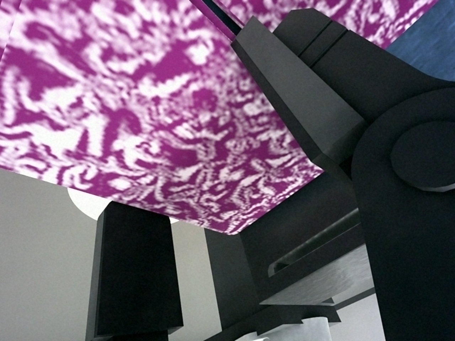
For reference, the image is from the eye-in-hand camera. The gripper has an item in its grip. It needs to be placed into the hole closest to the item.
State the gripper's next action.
Shift the item 0.006 m toward the bottom of the picture and 0.018 m toward the viewer. Then guide it straight in.

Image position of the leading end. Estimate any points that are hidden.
(286, 195)

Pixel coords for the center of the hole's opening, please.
(334, 231)

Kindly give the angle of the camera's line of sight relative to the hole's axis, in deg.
29

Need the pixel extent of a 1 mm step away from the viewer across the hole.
2.8

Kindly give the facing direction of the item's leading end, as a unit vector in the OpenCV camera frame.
[0.73, 0.35, 0.59]

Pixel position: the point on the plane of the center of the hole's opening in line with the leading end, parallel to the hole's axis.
(299, 201)

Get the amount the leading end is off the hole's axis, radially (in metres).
0.019
